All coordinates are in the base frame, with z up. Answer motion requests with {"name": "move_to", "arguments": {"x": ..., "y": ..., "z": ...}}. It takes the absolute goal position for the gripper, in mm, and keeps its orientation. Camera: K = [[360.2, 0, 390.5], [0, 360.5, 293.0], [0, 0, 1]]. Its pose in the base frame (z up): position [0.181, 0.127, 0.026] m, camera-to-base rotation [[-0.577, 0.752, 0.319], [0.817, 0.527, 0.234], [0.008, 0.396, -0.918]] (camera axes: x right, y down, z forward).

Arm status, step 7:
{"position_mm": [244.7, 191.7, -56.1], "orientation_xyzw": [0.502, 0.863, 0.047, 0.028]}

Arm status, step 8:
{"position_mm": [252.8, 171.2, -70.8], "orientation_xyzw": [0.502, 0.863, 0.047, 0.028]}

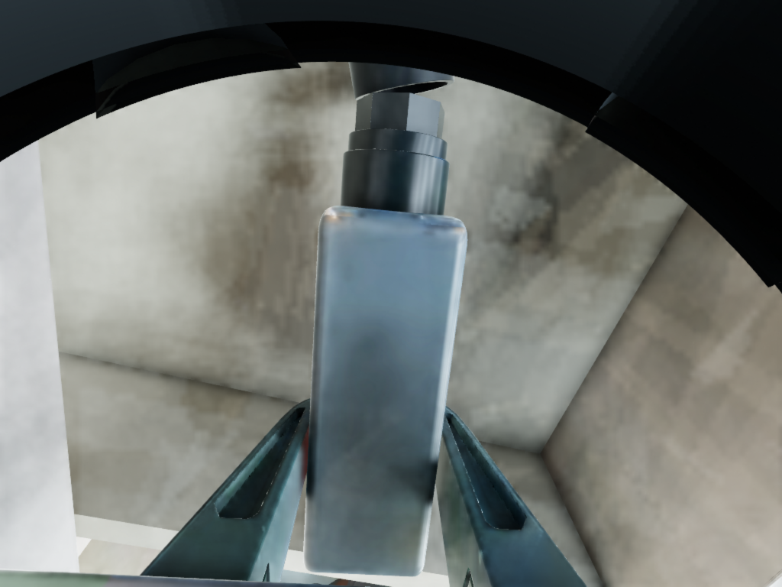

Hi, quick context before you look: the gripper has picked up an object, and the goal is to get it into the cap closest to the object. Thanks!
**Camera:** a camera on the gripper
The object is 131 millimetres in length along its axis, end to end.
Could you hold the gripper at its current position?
{"name": "move_to", "arguments": {"x": 252.8, "y": 171.2, "z": -70.8}}
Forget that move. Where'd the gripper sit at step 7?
[244.7, 191.7, -56.1]
